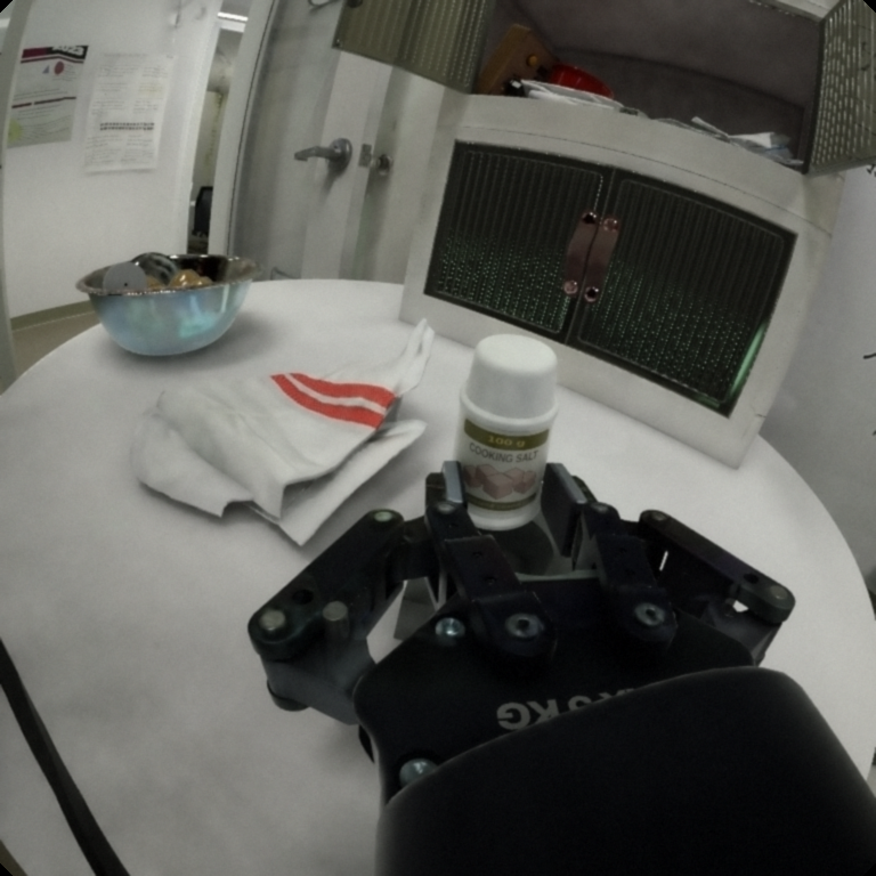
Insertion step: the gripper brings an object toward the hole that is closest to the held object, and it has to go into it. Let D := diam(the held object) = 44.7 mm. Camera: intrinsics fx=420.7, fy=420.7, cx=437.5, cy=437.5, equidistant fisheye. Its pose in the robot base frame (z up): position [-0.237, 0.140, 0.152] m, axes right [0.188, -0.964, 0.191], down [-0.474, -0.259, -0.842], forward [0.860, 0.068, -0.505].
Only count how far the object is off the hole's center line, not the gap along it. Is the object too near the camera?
No

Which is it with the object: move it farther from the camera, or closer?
Move it closer to the camera, 7 mm.

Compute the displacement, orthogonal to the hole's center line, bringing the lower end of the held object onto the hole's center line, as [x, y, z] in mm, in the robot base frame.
[-9.1, -10.9, 0.0]

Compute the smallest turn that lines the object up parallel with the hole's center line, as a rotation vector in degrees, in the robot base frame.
[7, 8, 0]

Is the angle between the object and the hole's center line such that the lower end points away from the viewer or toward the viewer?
away

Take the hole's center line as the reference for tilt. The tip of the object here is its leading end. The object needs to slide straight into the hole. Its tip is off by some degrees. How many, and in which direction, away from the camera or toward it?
8.8 degrees, away from the camera.

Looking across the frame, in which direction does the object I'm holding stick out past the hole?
To the left.

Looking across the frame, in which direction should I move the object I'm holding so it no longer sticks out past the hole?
To the right.

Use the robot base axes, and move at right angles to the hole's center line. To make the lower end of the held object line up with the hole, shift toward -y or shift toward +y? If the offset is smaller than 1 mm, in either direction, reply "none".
-y

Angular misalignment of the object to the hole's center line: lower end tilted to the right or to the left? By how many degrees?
5.7° right
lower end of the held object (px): [492, 493]
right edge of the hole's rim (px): [553, 559]
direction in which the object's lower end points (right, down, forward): [-0.04, 0.80, 0.60]
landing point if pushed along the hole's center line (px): [482, 523]
